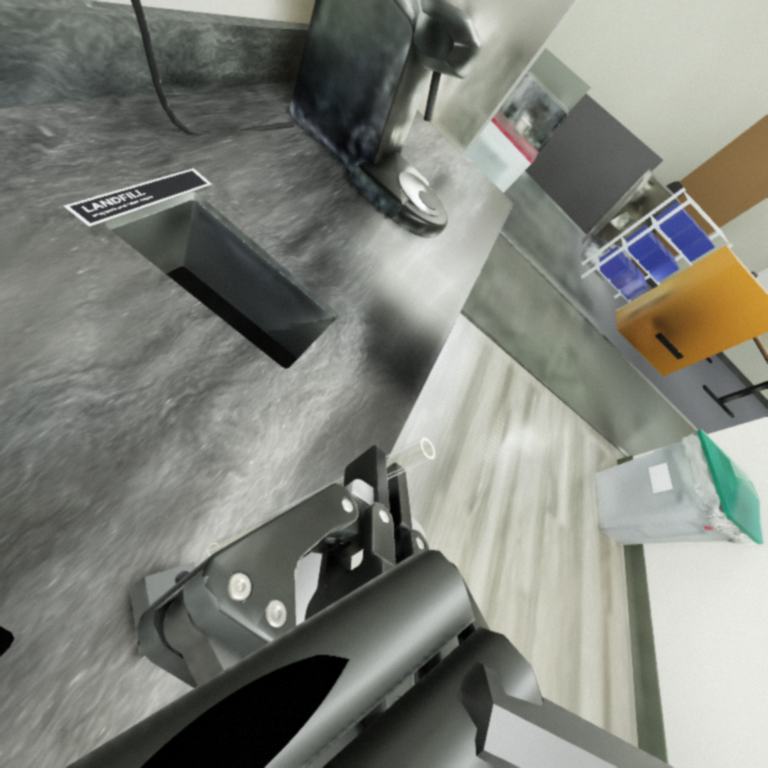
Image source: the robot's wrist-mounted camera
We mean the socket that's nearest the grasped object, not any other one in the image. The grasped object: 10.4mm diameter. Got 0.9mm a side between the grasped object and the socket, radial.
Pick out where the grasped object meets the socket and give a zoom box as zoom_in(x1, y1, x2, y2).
zoom_in(150, 500, 250, 600)
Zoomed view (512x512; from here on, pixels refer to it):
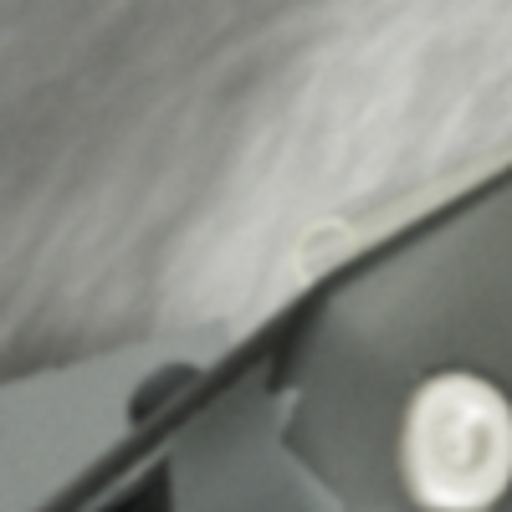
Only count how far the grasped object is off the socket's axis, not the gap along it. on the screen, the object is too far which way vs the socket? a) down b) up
b
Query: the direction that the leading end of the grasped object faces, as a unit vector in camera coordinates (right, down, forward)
[-0.71, 0.46, 0.53]
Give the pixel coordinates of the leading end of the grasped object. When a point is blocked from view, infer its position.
[325, 255]
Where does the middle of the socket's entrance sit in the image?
[172, 405]
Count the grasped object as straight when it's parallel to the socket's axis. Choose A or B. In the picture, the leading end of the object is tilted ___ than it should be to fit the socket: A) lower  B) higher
B
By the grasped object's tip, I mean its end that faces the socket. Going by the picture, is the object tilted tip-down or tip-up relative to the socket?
tip-up
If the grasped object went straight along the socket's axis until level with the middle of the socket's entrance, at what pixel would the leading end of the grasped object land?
[218, 347]
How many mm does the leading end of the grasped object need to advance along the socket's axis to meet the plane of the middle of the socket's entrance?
35.2 mm
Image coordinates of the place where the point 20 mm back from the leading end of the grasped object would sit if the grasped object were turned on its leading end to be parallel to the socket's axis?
[391, 198]
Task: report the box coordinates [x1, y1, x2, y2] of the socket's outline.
[128, 362, 215, 450]
